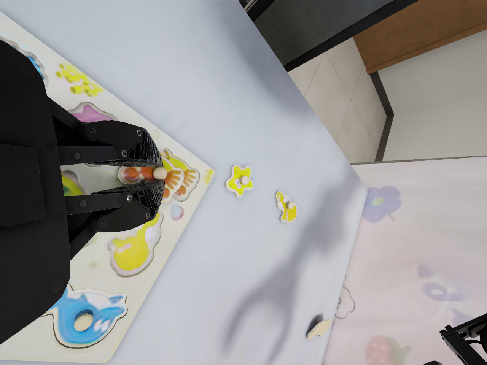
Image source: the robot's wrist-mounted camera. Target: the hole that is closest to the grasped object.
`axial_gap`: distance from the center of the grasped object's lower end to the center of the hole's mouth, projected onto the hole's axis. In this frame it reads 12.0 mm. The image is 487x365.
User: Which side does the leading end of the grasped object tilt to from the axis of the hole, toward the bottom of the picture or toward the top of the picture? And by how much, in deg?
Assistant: 0°
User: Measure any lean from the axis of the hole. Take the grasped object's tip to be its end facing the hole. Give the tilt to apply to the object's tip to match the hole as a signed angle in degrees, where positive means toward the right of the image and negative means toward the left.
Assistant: +7°
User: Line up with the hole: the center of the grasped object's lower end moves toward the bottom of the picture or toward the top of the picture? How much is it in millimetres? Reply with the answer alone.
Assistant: 1.0 mm down
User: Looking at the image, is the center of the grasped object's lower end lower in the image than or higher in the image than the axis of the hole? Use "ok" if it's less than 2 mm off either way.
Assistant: ok
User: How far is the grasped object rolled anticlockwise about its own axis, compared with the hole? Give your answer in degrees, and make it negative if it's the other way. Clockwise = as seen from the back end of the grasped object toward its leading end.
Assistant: 0
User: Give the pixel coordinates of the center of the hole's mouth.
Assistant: (173, 176)
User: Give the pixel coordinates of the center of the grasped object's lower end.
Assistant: (153, 175)
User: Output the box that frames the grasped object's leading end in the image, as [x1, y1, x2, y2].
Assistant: [117, 144, 182, 202]
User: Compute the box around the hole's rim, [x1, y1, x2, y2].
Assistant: [143, 148, 200, 201]
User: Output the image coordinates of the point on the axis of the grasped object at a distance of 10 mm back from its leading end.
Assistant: (157, 174)
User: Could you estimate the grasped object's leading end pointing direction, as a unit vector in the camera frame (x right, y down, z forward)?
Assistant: [-0.69, -0.02, 0.72]
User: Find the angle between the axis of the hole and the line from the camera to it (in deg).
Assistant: 17
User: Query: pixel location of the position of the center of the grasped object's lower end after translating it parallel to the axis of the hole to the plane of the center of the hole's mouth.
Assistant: (151, 175)
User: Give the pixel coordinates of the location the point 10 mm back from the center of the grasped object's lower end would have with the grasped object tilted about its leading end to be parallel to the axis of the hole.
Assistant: (156, 174)
